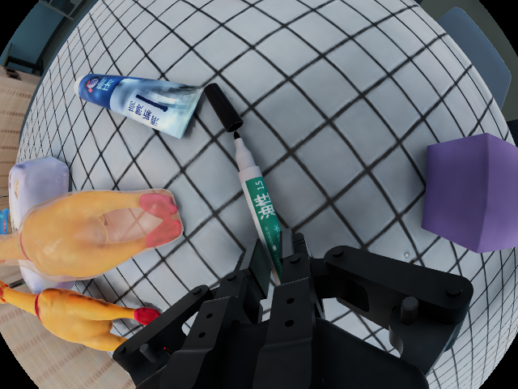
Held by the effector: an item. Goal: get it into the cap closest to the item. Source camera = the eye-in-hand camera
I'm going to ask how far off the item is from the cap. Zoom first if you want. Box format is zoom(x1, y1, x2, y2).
zoom(190, 90, 290, 190)
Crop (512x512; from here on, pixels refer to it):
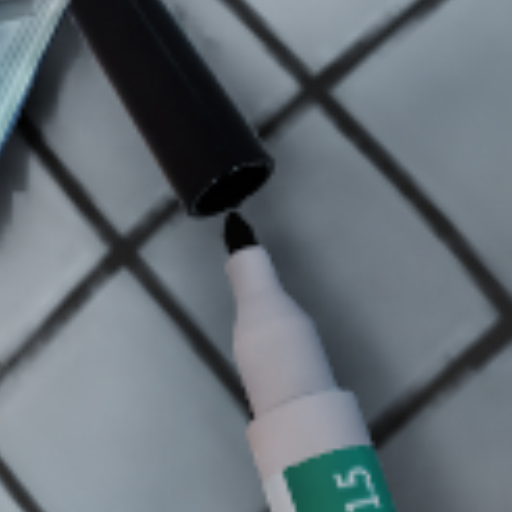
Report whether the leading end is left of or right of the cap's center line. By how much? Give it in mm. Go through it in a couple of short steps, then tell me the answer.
Leading end at x=231, y=214, cap at x=232, y=189
Gap along the axis ≈ 4.0 mm
Pushed straight in, it lands at x=217, y=192
Its miss has a component of 14.3 px left
Scale that way ≈ 6.96 px/mm
Offset = 14.3 / 6.96 = 2.1 mm
Answer: left, 2.1 mm
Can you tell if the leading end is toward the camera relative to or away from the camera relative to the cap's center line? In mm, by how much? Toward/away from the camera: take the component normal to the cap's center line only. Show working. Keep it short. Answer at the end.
Leading end at x=231, y=214, cap at x=232, y=189
Gap along the axis ≈ 4.0 mm
Pushed straight in, it lands at x=217, y=192
Its miss has a component of 5.2 px toward the camera
Scale that way ≈ 2.42 px/mm
Offset = 5.2 / 2.42 = 2.1 mm
Answer: toward, 2.1 mm
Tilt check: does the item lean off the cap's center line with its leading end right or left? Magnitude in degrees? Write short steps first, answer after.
Leading end at x=231, y=214
30 mm back along its center line: x=296, y=403
If it were straight, that would be at x=341, y=390
The difference has a component of 43.8 px left
At about 7.41 px/mm, that's 43.8 / 7.41 = 5.9 mm
Its back end leans asin(5.9 / 30) = 11° that way, so its leading end points right
Answer: right, 11°
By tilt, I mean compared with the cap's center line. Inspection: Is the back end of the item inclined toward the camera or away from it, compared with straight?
The back end is inclined 9° toward the camera.
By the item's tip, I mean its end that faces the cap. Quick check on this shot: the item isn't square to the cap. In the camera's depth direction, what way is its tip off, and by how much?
Away from the camera, 9°
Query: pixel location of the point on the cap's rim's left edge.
x=197, y=211
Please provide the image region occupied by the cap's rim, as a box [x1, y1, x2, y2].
[196, 164, 268, 214]
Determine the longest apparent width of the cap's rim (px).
82 px
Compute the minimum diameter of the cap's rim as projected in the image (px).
28 px
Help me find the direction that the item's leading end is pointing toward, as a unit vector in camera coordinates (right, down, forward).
[-0.33, -0.93, 0.16]
